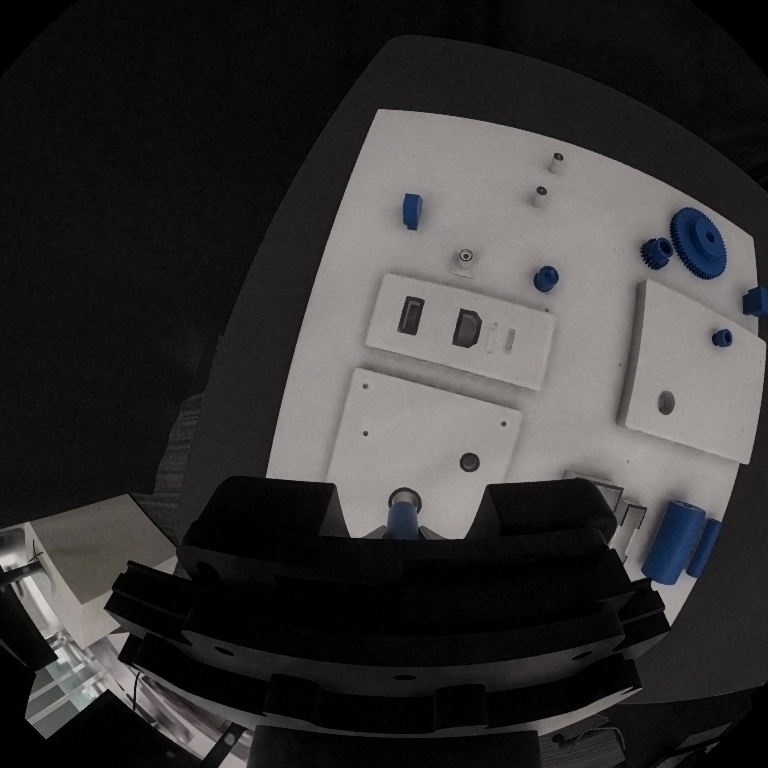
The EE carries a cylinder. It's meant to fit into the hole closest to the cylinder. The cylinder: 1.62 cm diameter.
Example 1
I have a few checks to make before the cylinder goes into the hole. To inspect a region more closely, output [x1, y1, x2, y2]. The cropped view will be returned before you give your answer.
[370, 450, 470, 550]
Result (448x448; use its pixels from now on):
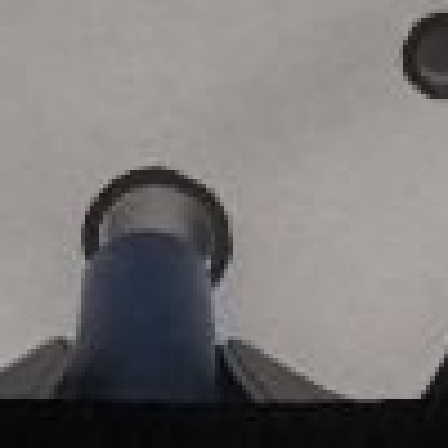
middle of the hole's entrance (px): (157, 240)
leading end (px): (145, 287)
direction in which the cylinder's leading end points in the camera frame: [0.05, 0.01, 1.00]
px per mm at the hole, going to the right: 6.9
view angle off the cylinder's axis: 22 degrees
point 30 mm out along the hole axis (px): (130, 315)
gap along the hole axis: 29.1 mm
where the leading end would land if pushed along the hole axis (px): (170, 218)
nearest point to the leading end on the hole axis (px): (130, 312)
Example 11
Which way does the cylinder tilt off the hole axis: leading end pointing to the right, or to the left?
left
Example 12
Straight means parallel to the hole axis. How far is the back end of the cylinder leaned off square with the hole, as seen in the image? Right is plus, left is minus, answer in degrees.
7°
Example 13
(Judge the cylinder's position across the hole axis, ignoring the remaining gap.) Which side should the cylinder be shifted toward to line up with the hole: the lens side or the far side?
the far side
